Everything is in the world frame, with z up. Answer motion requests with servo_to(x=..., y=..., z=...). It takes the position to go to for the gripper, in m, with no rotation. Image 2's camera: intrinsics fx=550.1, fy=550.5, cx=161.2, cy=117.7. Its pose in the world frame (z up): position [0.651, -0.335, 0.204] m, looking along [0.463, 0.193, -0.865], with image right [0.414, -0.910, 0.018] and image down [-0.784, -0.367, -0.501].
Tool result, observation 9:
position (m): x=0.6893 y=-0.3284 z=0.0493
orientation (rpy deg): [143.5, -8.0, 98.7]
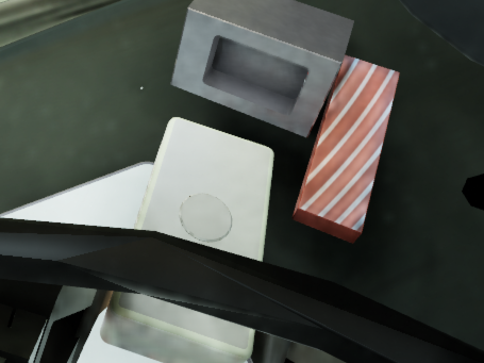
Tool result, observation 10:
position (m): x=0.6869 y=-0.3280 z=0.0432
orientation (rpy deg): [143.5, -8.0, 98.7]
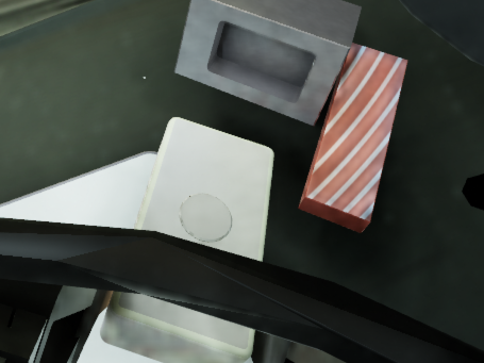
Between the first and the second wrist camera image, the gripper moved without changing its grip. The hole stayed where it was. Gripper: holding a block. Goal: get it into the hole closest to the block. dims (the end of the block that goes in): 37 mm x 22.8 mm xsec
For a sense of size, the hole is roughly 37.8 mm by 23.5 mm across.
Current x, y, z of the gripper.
x=0.6869 y=-0.3280 z=0.0432
